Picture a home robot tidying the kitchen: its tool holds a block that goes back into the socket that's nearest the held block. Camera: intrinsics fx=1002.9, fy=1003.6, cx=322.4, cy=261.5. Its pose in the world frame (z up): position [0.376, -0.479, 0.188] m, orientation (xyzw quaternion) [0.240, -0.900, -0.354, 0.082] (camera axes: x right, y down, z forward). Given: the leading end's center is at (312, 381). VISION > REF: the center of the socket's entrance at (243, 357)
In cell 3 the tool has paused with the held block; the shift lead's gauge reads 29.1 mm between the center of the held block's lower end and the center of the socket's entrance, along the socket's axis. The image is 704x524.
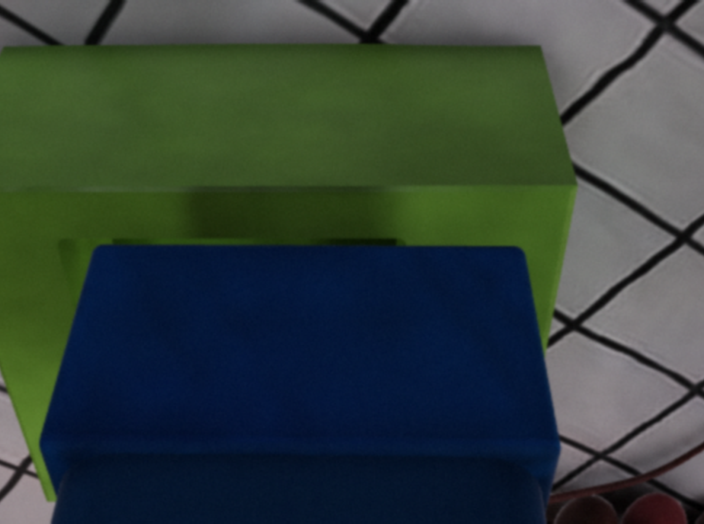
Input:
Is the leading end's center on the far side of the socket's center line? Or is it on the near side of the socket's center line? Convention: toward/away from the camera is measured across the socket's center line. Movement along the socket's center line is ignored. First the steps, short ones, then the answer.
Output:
Leading end at (312, 381), socket at (243, 357)
Gap along the axis ≈ 29.1 mm
Pushed straight in, it lands at (317, 264)
Its miss has a component of 98.2 px to the near side
Scale that way ≈ 3.54 px/mm
Offset = 98.2 / 3.54 = 27.7 mm
Answer: Near side
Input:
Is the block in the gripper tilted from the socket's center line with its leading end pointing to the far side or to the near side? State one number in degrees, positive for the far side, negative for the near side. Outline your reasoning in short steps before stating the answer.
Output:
If it were straight, the block would be seen about 49° from end-on
It's seen about 50° from end-on
Its tail end leans 50 - 49 = 1° to the far side, so its leading end points to the near side
Answer: -1
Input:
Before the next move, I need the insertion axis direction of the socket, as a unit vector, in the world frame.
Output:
[0.00, 0.00, -1.00]
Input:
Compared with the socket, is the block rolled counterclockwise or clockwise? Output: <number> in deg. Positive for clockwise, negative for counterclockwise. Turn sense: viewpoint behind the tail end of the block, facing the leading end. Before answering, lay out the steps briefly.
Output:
Across its leading end, its midline runs from (124, 380) to (502, 383)
Matched to the socket, that would run from (124, 380) to (502, 382)
So it's rolled about 0°
Answer: 0
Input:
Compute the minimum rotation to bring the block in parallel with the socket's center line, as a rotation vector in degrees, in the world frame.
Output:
[0, 0, 0]
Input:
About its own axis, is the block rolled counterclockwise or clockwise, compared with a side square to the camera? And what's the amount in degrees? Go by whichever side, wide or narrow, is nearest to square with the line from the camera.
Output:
Counterclockwise, 3°
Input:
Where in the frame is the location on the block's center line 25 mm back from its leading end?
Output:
(307, 510)
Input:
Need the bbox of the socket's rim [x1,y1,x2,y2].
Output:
[55, 238, 407, 453]
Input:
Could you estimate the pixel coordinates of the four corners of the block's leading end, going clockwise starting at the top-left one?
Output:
(92, 239), (525, 241), (484, 492), (149, 488)
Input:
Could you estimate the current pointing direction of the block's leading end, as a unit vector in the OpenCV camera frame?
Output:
[0.02, -0.68, 0.73]
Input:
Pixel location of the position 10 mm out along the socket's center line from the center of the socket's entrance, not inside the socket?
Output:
(239, 394)
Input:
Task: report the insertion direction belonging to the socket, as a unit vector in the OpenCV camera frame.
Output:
[0.02, -0.68, 0.74]
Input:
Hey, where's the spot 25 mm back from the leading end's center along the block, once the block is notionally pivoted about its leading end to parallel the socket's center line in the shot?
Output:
(307, 509)
